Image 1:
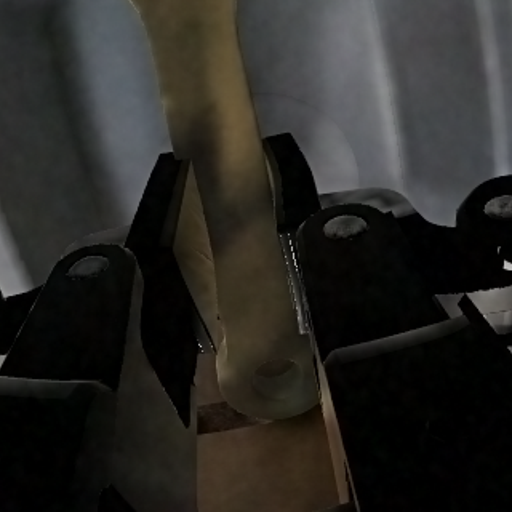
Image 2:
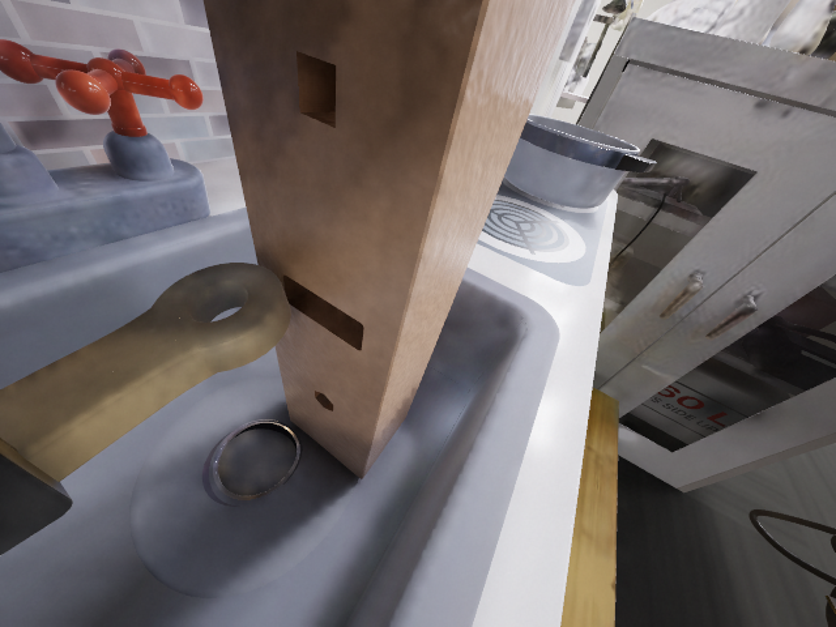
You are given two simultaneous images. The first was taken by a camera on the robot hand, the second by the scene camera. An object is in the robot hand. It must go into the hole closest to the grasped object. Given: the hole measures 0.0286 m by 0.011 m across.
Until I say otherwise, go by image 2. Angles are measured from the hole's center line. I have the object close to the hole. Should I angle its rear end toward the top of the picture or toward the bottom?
Top
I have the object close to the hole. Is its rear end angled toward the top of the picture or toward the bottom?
Bottom
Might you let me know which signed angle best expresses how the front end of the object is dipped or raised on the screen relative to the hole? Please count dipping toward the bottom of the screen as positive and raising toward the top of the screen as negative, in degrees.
-4°
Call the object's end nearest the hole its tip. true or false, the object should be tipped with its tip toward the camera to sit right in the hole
false
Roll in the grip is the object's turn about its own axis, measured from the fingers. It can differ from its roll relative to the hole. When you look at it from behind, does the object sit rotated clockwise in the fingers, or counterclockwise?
counterclockwise
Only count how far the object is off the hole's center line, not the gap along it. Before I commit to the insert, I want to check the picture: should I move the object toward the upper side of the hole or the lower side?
Move it toward the lower side in the picture.
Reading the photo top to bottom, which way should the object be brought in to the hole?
Toward the bottom
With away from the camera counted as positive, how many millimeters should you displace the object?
-7 mm
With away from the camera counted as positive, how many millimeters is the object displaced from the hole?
7 mm
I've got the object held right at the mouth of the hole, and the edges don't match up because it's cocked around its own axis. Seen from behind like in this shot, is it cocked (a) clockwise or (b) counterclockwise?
b
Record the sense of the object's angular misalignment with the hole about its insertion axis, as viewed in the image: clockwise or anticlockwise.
anticlockwise
